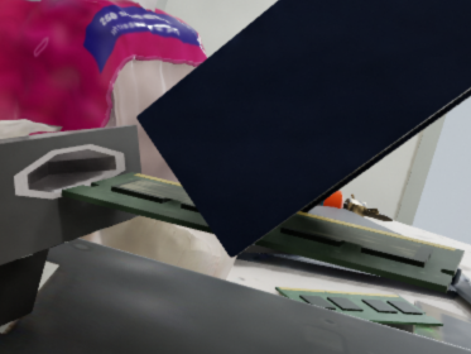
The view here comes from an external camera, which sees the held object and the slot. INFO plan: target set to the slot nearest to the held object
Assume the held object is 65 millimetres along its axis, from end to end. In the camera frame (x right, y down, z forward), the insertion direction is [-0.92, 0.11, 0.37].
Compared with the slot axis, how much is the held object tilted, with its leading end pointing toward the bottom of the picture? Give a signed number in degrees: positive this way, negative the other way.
-16
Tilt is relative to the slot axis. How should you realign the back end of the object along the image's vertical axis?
Tilt it up
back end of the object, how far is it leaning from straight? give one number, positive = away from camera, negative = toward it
+2°
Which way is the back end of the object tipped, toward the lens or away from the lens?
Away from the lens
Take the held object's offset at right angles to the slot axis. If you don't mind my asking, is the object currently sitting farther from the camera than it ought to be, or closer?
farther
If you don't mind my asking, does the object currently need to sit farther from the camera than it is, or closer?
closer
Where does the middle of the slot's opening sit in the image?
(75, 169)
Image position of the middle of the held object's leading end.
(99, 183)
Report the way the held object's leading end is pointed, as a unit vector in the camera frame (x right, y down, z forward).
[-0.92, -0.17, 0.36]
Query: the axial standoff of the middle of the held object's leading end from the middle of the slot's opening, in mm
1.1 mm
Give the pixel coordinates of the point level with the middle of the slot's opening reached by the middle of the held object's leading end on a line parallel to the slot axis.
(94, 183)
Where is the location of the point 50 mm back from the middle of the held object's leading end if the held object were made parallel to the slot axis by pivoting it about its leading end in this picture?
(366, 163)
